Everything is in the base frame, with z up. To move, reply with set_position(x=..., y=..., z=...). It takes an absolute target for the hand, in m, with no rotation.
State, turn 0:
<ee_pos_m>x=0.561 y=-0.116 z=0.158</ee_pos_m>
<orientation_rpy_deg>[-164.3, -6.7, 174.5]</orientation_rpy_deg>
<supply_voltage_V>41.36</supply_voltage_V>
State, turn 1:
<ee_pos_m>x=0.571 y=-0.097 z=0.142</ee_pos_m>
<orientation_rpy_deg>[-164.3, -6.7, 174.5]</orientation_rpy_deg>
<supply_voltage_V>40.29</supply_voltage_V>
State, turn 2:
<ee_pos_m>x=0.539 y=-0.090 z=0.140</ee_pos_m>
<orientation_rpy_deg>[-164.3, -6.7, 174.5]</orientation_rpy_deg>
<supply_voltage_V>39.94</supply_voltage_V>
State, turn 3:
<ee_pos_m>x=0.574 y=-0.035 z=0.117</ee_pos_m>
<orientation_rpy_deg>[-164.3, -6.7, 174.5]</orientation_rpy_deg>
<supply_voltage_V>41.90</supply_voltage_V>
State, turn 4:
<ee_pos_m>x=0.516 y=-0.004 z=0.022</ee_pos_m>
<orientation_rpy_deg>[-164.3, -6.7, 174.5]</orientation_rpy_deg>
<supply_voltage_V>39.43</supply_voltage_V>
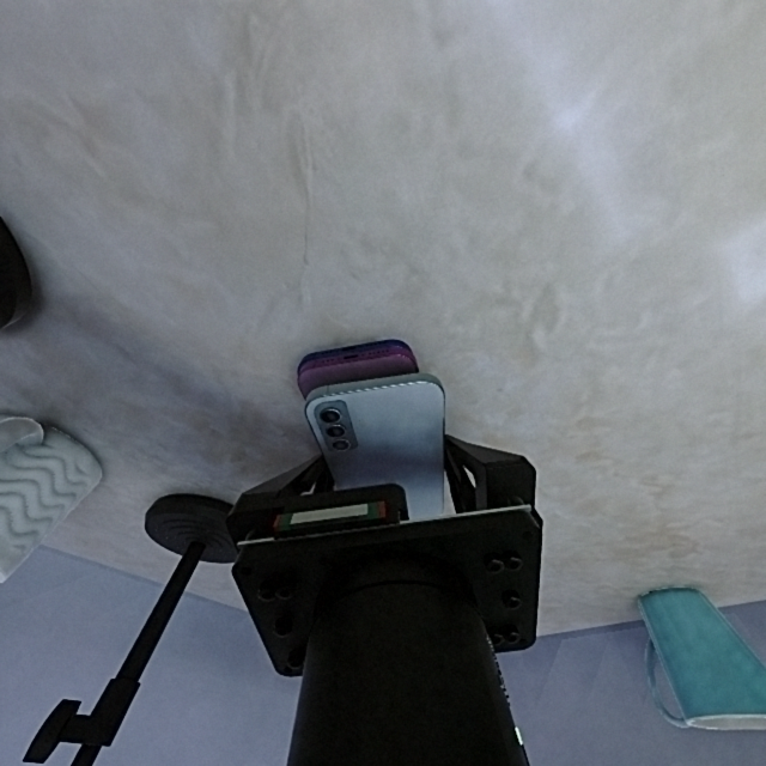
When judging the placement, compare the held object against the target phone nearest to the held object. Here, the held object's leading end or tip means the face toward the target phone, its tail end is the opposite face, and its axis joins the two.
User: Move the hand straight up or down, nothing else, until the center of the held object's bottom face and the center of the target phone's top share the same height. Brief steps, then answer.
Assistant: Now at x=0.516 y=-0.004 z=0.022
Move by x=0.000 y=0.000 z=-0.012
x: 0.516 + 0.000 = 0.516
y: -0.004 + 0.000 = -0.004
z: 0.022 - 0.012 = 0.010
So: set_position(x=0.516, y=-0.004, z=0.010)
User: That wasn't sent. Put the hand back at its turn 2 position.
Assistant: set_position(x=0.539, y=-0.090, z=0.140)
